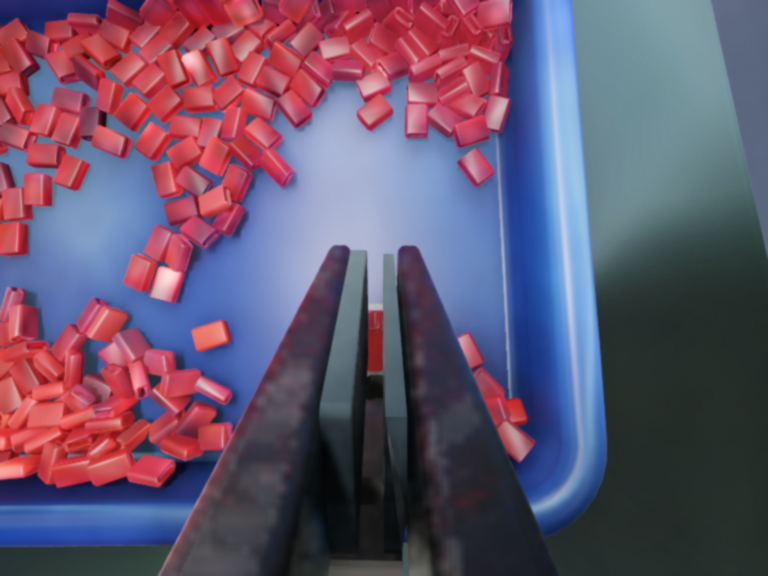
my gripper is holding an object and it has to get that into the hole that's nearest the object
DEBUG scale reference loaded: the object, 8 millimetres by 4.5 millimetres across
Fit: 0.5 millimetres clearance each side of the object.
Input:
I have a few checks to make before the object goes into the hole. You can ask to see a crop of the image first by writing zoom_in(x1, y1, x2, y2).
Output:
zoom_in(300, 280, 430, 410)
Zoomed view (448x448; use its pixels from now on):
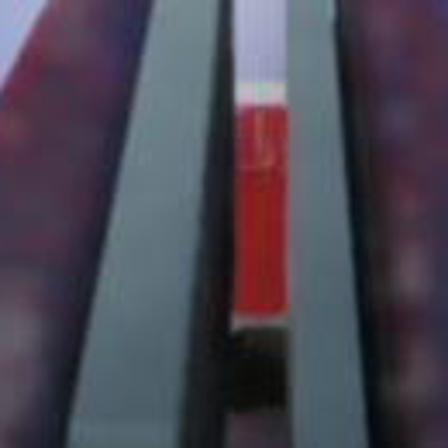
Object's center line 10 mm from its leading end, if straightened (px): (255, 139)

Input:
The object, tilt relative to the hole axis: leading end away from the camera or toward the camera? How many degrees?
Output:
Away, 9 degrees
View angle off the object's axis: 47 degrees
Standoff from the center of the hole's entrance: 7.0 mm
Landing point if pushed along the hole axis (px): (262, 370)

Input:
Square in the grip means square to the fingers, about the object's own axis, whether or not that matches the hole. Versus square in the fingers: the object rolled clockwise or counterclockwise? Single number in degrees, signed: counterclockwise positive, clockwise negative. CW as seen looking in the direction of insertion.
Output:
-1
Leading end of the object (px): (259, 279)
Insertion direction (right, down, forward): [0.02, 0.92, 0.40]
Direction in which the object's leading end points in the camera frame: [0.00, 0.84, 0.54]
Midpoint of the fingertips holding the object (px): (256, 69)
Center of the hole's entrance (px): (262, 368)
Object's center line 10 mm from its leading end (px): (258, 153)
